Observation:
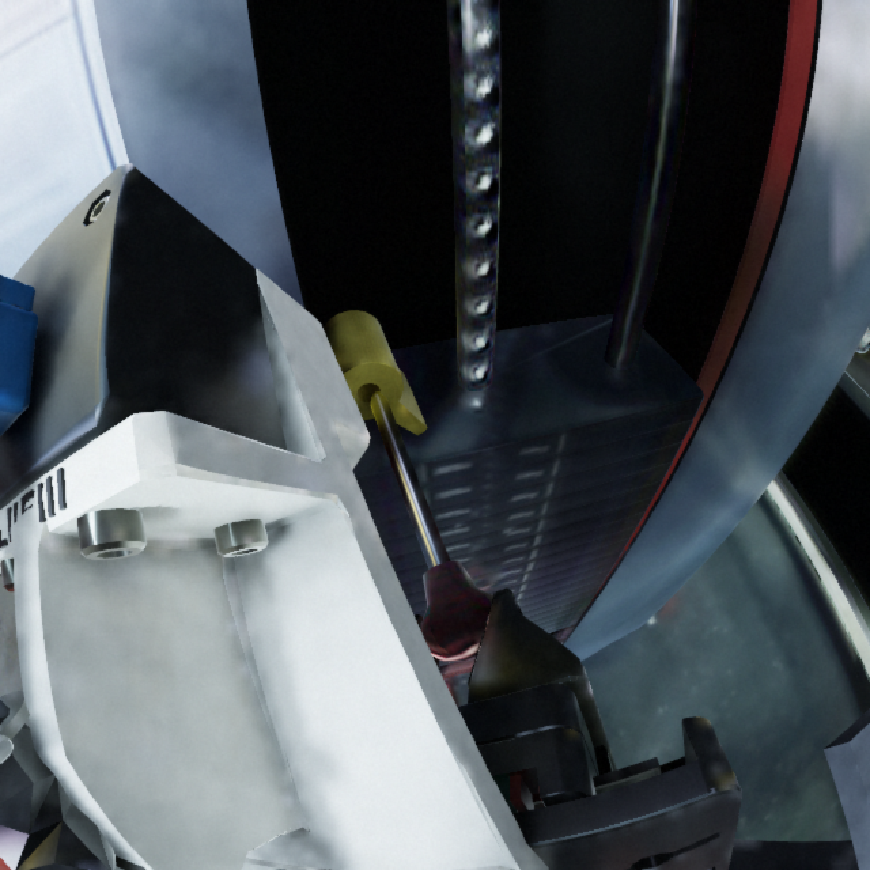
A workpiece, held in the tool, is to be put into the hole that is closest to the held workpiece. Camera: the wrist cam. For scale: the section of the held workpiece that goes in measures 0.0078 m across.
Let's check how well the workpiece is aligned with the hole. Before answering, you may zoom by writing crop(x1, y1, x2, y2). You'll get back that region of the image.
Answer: crop(300, 320, 440, 460)
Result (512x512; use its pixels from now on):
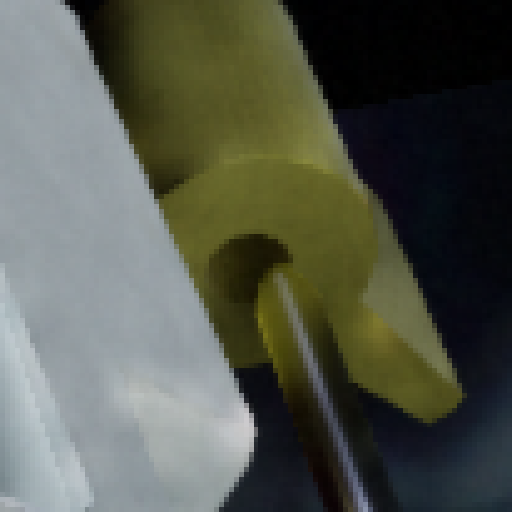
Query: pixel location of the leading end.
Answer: [278, 276]
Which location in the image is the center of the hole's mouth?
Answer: [248, 268]
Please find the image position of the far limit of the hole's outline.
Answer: [259, 300]
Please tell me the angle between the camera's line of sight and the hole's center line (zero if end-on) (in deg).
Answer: 41°
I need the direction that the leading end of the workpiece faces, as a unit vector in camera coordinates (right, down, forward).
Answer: [-0.33, -0.73, 0.61]
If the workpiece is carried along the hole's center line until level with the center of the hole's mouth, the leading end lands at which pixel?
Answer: [273, 261]
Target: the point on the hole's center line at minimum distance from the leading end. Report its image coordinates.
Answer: [253, 283]
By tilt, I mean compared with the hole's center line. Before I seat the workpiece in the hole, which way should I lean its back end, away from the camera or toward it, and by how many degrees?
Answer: Toward the camera, by 4 degrees.
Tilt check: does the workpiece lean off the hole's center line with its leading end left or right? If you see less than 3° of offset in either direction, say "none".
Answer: none
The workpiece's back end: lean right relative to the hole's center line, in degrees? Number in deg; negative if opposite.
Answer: 1
